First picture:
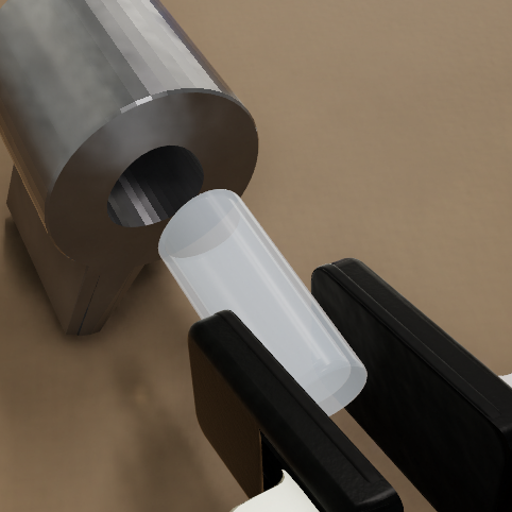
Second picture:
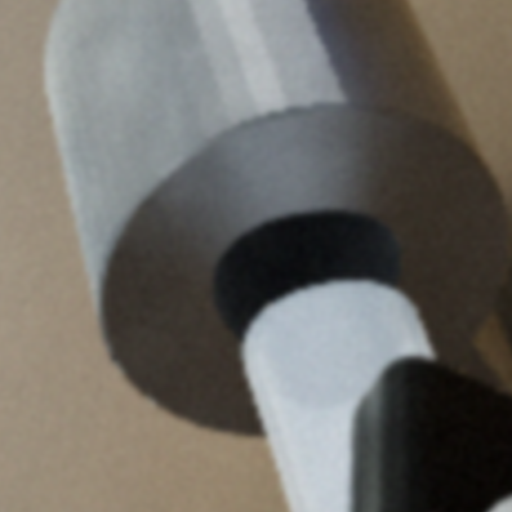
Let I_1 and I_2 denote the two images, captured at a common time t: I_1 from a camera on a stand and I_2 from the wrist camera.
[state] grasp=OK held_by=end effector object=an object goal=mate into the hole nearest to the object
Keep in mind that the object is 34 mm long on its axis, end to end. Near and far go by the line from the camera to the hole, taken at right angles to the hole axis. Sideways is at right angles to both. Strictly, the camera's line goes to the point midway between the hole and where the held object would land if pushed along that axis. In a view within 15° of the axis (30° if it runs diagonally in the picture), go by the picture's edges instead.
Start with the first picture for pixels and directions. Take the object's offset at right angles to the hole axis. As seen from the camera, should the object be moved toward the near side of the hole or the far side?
far
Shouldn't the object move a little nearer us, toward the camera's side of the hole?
No
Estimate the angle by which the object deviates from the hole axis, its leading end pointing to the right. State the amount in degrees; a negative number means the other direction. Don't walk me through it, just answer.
-1
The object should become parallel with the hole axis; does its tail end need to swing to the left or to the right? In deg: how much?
1° left
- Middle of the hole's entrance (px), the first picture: [156, 188]
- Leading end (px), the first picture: [202, 227]
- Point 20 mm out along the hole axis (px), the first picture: [210, 274]
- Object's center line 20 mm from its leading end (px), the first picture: [267, 321]
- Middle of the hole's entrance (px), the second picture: [307, 284]
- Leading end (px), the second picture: [330, 348]
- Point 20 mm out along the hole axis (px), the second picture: [358, 430]
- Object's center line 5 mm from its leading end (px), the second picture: [343, 385]
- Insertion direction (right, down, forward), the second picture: [-0.18, -0.67, 0.72]
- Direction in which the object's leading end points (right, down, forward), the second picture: [-0.17, -0.65, 0.74]
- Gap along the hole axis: 12.5 mm
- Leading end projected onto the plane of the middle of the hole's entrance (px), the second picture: [300, 260]
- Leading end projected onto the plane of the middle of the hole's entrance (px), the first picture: [169, 176]
